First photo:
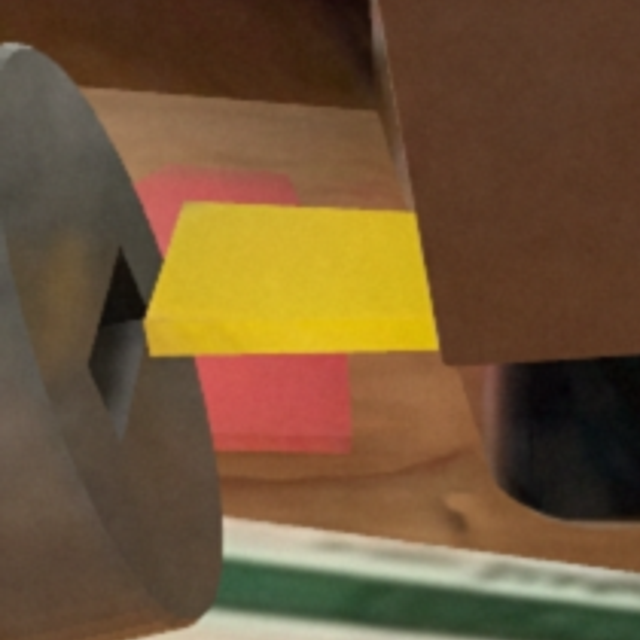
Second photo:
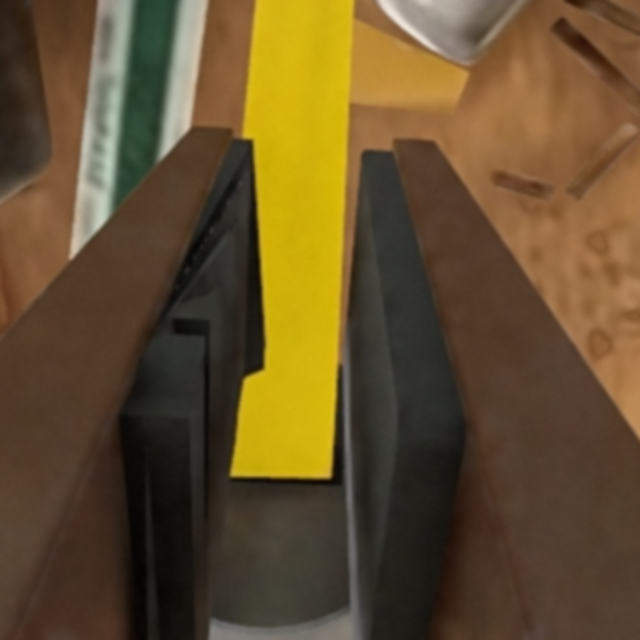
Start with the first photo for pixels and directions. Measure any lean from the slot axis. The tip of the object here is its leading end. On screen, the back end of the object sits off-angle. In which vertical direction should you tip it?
Up
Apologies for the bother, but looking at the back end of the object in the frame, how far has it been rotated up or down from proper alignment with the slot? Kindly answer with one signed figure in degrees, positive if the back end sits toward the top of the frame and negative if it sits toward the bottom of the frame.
-13°
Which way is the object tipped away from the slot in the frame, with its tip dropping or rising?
rising
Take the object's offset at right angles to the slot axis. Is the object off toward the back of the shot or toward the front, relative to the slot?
Toward the front
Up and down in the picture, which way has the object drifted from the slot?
Up
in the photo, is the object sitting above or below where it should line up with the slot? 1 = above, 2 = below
1
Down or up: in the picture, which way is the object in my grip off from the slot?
up
